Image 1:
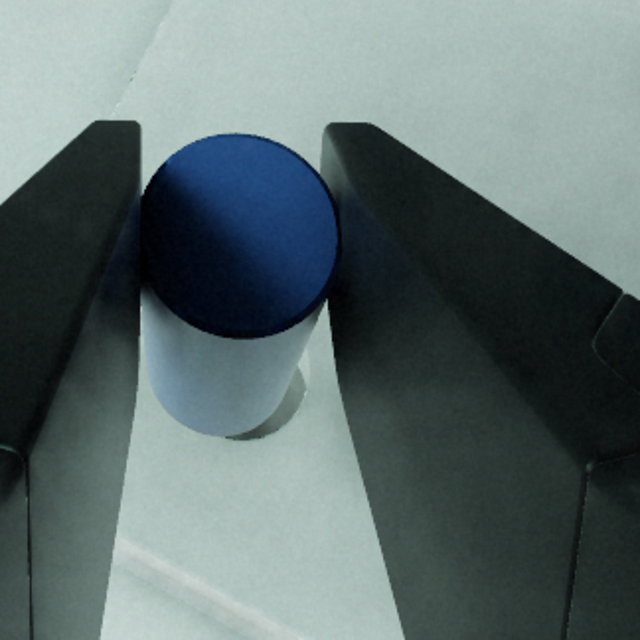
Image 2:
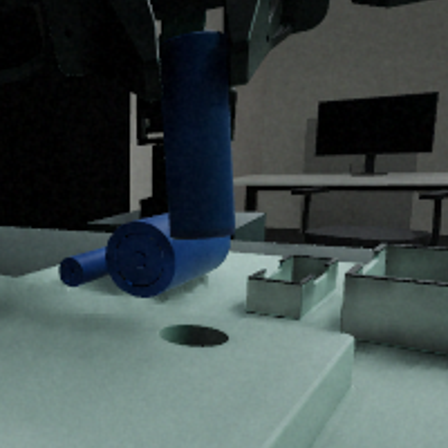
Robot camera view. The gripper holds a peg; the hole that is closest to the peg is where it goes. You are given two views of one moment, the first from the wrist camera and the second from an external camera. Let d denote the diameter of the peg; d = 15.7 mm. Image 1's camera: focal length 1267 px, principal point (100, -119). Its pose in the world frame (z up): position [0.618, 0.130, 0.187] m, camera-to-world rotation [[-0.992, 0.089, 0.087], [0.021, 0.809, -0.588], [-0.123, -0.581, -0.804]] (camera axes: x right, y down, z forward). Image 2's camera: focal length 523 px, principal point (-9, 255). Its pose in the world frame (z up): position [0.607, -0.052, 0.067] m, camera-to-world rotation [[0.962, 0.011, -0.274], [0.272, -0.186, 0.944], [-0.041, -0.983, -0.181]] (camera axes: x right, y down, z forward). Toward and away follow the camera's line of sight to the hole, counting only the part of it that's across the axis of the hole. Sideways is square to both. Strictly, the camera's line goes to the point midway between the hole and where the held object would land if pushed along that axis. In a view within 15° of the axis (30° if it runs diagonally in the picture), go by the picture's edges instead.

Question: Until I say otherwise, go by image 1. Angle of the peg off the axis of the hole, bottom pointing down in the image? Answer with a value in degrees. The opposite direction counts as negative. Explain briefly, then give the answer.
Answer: Bottom at (217, 359)
30 mm back along its center line: (229, 291)
If it were straight, that would be at (201, 265)
The difference has a component of 26.0 px down in the image
At about 11.16 px/mm, that's 26.0 / 11.16 = 2.3 mm
Its top leans asin(2.3 / 30) = 4° that way, so its bottom points up in the image
Final answer: -4

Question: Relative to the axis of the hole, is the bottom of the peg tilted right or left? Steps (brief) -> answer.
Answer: Bottom at (217, 359)
30 mm back along its center line: (229, 291)
If it were straight, that would be at (201, 265)
The difference has a component of 25.8 px right
At about 11.24 px/mm, that's 25.8 / 11.24 = 2.3 mm
Its top leans asin(2.3 / 30) = 4° that way, so its bottom points left
Final answer: left

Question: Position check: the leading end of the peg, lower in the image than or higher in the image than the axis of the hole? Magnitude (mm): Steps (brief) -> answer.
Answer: Bottom at (217, 359), hole at (241, 368)
Gap along the axis ≈ 24.7 mm
Pushed straight in, it lands at (227, 414)
Its miss has a component of 45.3 px down in the image
Scale that way ≈ 8.34 px/mm
Offset = 45.3 / 8.34 = 5.4 mm
Final answer: lower, 5.4 mm
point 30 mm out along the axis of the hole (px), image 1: (231, 292)
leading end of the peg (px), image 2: (202, 236)
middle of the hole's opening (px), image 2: (192, 334)
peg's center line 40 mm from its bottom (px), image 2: (193, 77)
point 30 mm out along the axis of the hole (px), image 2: (196, 218)
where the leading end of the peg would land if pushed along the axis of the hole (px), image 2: (199, 328)

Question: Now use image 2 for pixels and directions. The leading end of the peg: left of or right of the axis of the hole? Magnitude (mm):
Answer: right, 1.6 mm

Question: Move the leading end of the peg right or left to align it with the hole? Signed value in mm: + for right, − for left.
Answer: -1.6
